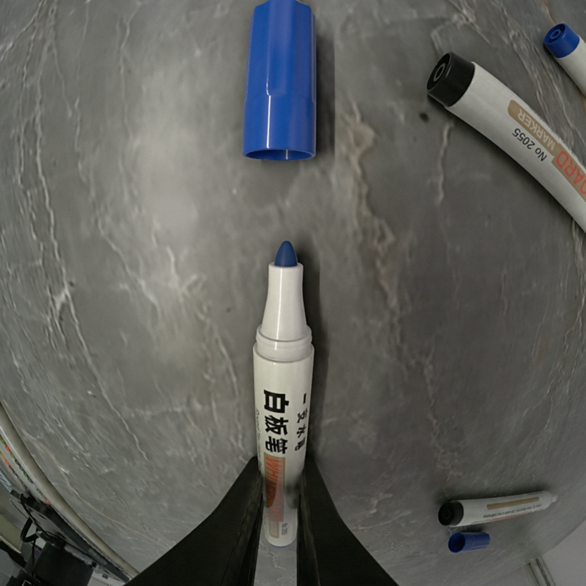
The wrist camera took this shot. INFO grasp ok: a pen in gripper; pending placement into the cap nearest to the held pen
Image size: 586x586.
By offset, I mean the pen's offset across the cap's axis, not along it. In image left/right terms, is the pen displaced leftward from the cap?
No
